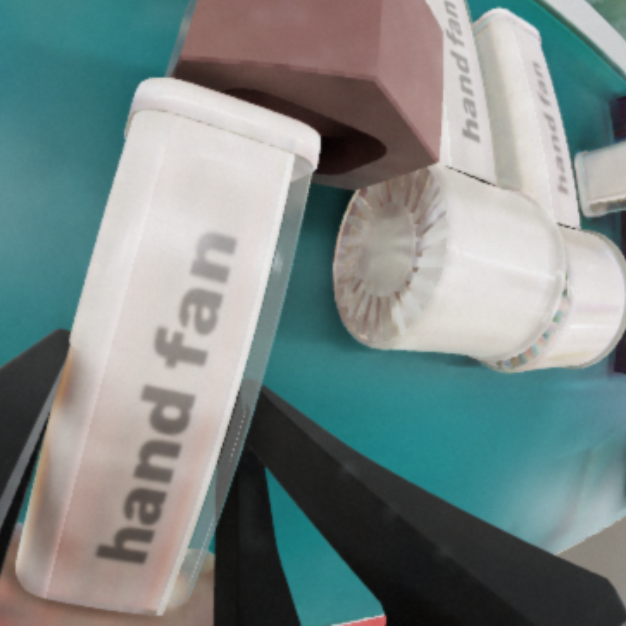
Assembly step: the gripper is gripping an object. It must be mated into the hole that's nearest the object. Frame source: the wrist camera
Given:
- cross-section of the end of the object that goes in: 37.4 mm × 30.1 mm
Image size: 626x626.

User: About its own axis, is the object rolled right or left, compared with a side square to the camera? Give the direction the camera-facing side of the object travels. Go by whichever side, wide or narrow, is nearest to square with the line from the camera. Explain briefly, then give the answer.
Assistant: Across its leading end, its midline runs from (135, 96) to (302, 151)
Square to the camera, that would run from (135, 103) to (308, 147)
So it's rolled about 11° right
=> Right

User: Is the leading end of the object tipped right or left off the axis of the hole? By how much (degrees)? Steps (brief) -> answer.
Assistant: Leading end at (222, 123)
50 mm back along its center line: (158, 365)
If it were straight, that would be at (157, 365)
The difference has a component of 0.8 px right
At about 5.21 px/mm, that's 0.8 / 5.21 = 0.2 mm
Its rear end leans asin(0.2 / 50) = 0° that way
=> 0°

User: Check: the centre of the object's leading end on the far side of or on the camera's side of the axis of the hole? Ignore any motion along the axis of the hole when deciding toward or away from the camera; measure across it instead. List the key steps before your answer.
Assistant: Leading end at (222, 123), hole at (289, 138)
Gap along the axis ≈ 2.3 mm
Pushed straight in, it lands at (224, 114)
Its miss has a component of 8.4 px towards the camera
Scale that way ≈ 1.87 px/mm
Offset = 8.4 / 1.87 = 4.5 mm
=> Camera's side
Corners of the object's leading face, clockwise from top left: (143, 65), (336, 132), (276, 166), (129, 119)
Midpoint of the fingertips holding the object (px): (151, 380)
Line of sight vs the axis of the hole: 67°
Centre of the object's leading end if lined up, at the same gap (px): (287, 147)
